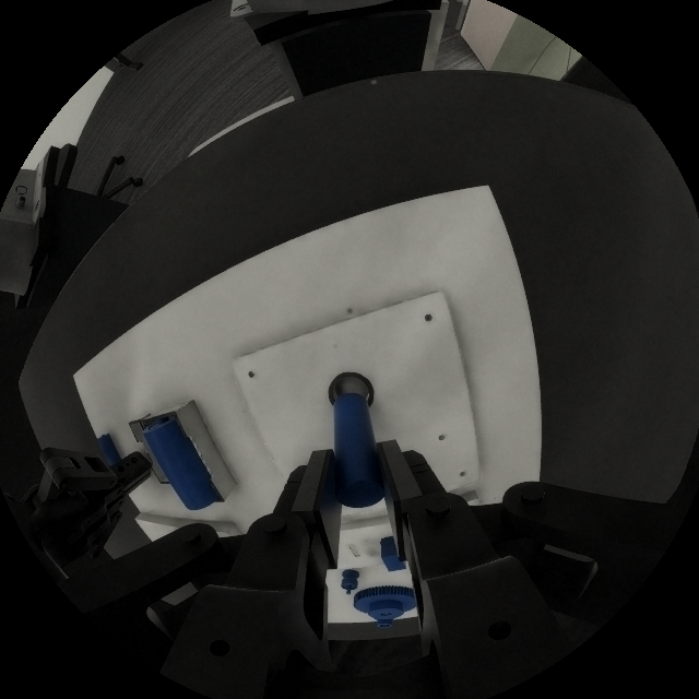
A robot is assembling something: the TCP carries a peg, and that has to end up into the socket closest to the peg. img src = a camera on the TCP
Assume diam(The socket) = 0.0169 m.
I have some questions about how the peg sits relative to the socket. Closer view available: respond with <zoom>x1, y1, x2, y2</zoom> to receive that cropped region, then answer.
<zoom>260, 340, 440, 520</zoom>
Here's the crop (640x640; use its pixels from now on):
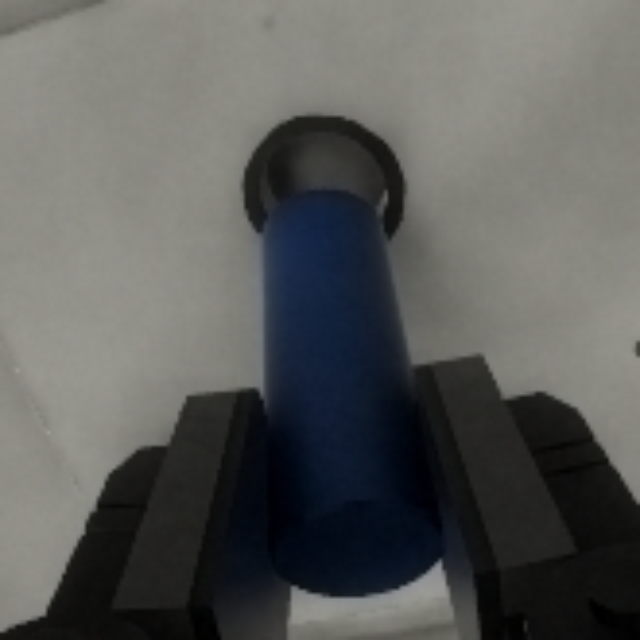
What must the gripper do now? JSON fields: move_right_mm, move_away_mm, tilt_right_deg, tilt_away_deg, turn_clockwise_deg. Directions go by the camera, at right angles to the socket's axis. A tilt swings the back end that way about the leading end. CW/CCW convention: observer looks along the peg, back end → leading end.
{"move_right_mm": -1.3, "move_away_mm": -4.4, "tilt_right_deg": -11, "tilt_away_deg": -12, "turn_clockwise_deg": 0}
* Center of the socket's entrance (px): [322, 193]
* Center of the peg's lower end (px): [322, 237]
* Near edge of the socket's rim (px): [336, 133]
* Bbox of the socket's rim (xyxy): [259, 132, 386, 251]
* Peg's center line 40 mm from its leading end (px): [350, 477]
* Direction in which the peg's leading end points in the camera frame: [-0.06, -0.41, 0.91]
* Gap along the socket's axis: 4.3 mm
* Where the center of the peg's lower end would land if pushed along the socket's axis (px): [325, 225]
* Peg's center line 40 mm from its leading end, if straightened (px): [286, 406]
